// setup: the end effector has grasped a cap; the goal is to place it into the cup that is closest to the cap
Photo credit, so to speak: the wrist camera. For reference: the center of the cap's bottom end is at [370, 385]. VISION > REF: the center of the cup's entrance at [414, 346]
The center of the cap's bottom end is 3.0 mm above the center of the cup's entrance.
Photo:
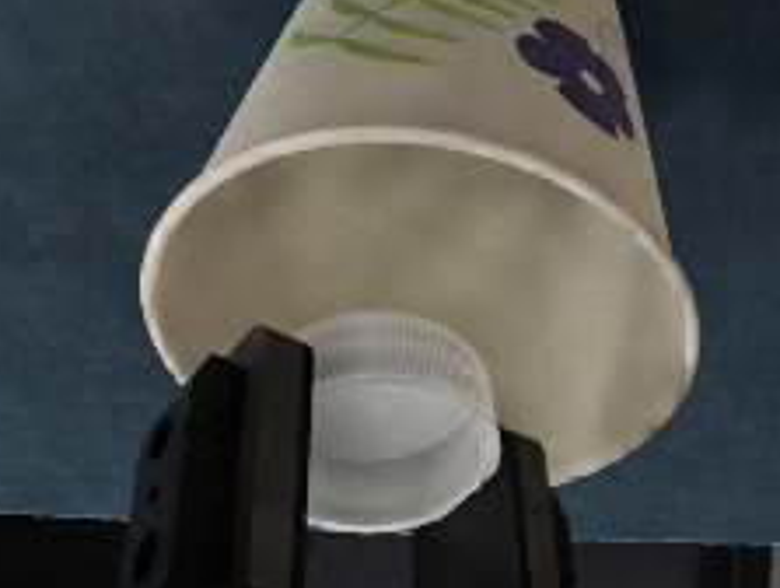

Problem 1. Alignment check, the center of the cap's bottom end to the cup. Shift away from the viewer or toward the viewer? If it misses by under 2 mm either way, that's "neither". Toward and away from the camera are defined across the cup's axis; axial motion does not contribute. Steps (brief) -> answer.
Leading end at [370, 385], cup at [414, 346]
Gap along the axis ≈ 3.0 mm
Pushed straight in, it lands at [374, 367]
Its miss has a component of 27.4 px away from the viewer
Scale that way ≈ 4.64 px/mm
Offset = 27.4 / 4.64 = 5.9 mm
Final answer: Toward

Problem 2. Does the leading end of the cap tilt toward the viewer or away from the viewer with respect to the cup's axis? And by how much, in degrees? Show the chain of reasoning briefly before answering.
If it were straight, the cap would be seen about 53° from end-on
It's seen about 48° from end-on
Its rear end leans 53 - 48 = 5° toward the viewer, so its leading end points away from the viewer
Final answer: Away, 5°

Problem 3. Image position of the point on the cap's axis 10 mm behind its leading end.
[374, 442]

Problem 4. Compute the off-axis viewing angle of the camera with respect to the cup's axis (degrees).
50°

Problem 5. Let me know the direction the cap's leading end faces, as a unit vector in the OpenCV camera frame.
[-0.06, -0.77, 0.64]

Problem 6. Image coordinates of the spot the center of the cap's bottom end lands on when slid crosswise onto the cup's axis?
[412, 364]

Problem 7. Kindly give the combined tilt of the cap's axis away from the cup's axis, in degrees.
12°
